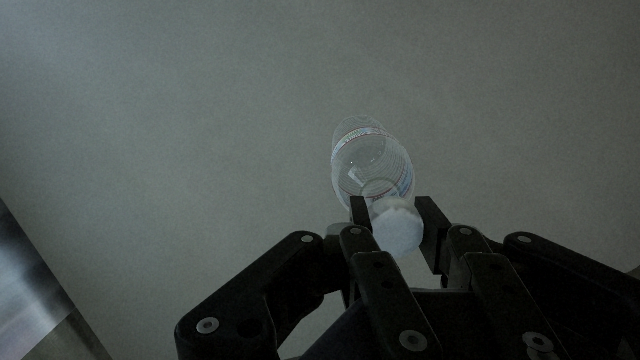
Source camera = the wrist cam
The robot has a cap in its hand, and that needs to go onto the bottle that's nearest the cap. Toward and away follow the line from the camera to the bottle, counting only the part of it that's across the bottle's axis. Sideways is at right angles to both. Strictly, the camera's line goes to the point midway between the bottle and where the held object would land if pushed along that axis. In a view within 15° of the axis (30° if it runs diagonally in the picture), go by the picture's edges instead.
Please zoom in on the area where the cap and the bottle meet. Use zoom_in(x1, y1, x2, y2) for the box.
zoom_in(330, 150, 450, 270)
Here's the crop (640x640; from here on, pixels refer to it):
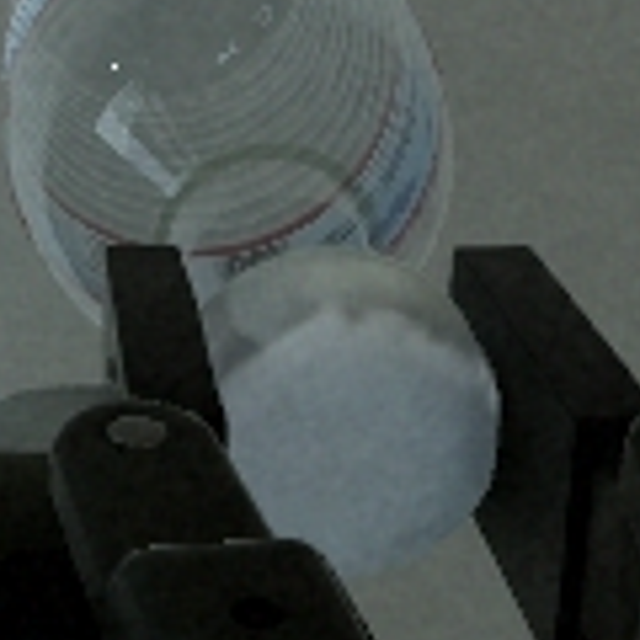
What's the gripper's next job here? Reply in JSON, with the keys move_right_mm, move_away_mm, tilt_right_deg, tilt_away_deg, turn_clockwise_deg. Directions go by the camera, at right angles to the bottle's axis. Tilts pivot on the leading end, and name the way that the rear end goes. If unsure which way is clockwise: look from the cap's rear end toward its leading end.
{"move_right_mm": -0.4, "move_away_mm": 6.7, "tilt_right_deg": -1, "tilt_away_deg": -1, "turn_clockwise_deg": 0}
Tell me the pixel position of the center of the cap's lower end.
(321, 386)
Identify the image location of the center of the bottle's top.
(279, 286)
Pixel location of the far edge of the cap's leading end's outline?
(369, 511)
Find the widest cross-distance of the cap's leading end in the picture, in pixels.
312
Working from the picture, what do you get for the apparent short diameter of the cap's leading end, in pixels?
273
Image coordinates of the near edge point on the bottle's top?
(246, 200)
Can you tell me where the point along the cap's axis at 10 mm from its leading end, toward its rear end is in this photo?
(343, 438)
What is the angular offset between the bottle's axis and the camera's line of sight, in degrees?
24
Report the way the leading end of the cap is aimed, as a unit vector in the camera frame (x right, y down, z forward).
[0.02, -0.33, 0.94]
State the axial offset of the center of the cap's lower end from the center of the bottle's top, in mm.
39.1
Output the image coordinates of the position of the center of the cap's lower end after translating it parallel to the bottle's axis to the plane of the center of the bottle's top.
(263, 234)
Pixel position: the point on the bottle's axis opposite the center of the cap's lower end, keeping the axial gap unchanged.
(341, 448)
